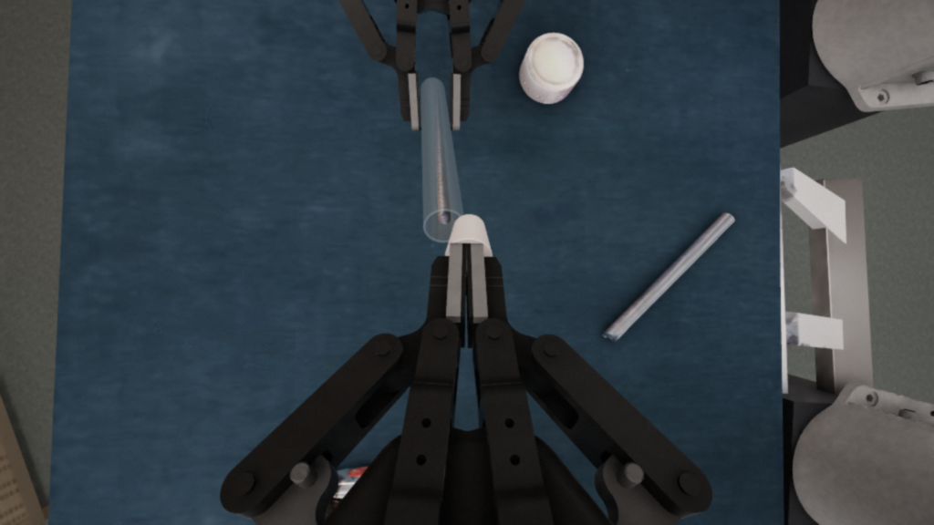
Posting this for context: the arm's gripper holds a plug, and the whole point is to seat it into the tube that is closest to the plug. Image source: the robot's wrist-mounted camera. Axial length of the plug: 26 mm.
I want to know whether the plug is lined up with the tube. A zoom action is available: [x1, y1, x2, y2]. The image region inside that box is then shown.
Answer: [410, 140, 570, 300]
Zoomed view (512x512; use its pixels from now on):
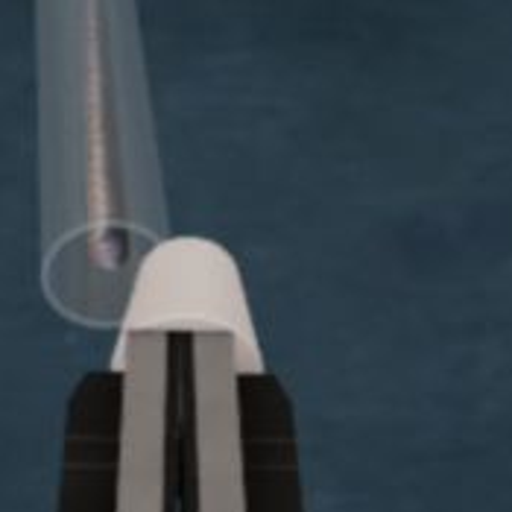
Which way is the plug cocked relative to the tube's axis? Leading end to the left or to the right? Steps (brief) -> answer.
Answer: Leading end at (188, 278)
10 mm back along its center line: (187, 315)
If it were straight, that would be at (195, 320)
The difference has a component of 7.4 px to the left
At about 6.88 px/mm, that's 7.4 / 6.88 = 1.1 mm
Its rear end leans asin(1.1 / 10) = 6° that way, so its leading end points to the right
So: Right
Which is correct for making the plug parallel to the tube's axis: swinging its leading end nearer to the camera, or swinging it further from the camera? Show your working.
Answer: Leading end at (188, 278)
10 mm back along its center line: (187, 315)
If it were straight, that would be at (195, 320)
The difference has a component of 5.5 px nearer to the camera
At about 5.3 px/mm, that's 5.5 / 5.3 = 1.0 mm
Its rear end leans asin(1.0 / 10) = 6° that way, so its leading end points further from the camera
So: Nearer
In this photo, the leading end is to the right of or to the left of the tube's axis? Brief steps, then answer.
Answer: Leading end at (188, 278), tube at (109, 277)
Gap along the axis ≈ 5.4 mm
Pushed straight in, it lands at (184, 257)
Its miss has a component of 77.8 px to the right
Scale that way ≈ 6.44 px/mm
Offset = 77.8 / 6.44 = 12.1 mm
So: Right
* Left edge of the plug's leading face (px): (138, 282)
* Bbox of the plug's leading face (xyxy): [138, 234, 239, 320]
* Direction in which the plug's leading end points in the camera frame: [0.01, -0.61, 0.79]
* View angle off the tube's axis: 37°
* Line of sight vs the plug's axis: 32°
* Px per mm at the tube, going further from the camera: 5.1
